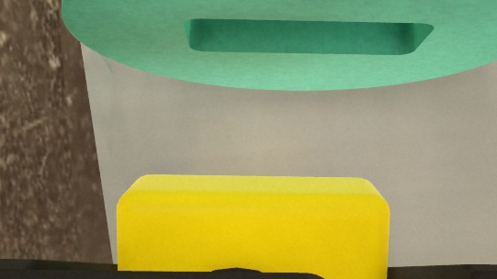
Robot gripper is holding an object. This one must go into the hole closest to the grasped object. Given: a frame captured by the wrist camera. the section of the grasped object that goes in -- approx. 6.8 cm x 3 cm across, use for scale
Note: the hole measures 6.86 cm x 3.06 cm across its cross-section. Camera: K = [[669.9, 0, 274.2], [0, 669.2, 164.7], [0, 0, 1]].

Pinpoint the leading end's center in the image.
(254, 183)
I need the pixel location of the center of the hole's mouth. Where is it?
(306, 38)
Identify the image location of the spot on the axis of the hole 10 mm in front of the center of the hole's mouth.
(306, 72)
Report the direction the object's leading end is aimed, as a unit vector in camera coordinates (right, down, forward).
[0.02, -0.99, -0.17]
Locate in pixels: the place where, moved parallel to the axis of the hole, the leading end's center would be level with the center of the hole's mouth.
(255, 24)
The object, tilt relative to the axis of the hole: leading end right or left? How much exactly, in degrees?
right, 1°
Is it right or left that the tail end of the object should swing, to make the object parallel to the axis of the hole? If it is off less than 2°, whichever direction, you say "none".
none
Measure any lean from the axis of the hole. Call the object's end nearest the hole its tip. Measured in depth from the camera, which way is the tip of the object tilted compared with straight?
Toward the camera
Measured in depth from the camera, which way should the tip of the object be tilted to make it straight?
Away from the camera
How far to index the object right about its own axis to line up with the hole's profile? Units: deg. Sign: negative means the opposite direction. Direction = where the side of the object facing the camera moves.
1
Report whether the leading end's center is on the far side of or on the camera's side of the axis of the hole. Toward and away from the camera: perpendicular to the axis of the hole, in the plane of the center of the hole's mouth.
camera's side
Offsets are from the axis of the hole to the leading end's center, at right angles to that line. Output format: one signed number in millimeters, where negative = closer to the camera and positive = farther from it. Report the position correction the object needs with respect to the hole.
12.5
